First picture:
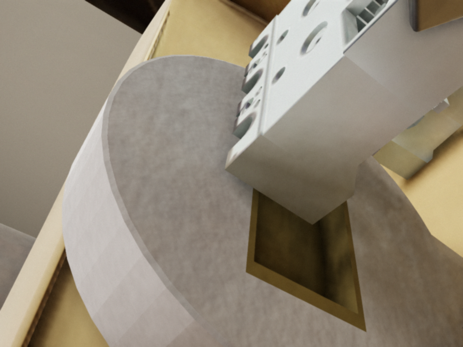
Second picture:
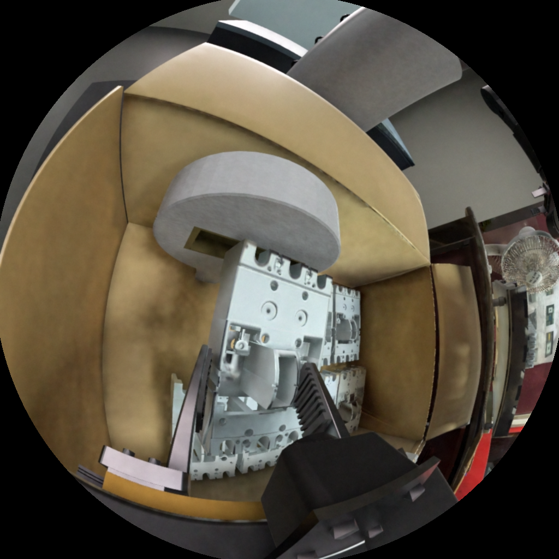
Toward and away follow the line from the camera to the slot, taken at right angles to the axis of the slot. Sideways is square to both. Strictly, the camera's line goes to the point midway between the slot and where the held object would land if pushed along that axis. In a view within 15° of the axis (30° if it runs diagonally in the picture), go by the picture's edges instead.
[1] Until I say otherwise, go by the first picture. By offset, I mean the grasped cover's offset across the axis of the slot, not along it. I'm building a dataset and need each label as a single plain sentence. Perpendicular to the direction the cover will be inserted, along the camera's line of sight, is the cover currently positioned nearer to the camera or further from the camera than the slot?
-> It is positioned further from the camera.

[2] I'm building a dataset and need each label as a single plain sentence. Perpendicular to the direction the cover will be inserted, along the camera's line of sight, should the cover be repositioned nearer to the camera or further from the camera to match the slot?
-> It should be repositioned nearer to the camera.

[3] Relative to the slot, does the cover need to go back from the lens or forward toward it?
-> Forward toward the lens, 15 mm.

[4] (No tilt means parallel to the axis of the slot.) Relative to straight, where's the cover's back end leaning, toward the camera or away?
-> It's leaning toward the camera.

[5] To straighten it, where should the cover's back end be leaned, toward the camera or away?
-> It should be leaned away from the camera.

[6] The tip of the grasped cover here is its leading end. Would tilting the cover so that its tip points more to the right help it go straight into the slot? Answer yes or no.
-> yes

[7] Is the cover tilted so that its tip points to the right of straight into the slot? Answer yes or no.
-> no

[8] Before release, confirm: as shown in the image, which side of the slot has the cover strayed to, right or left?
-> Left

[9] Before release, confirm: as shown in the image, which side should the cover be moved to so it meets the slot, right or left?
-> Right

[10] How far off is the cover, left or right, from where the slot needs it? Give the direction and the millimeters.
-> 23 mm left
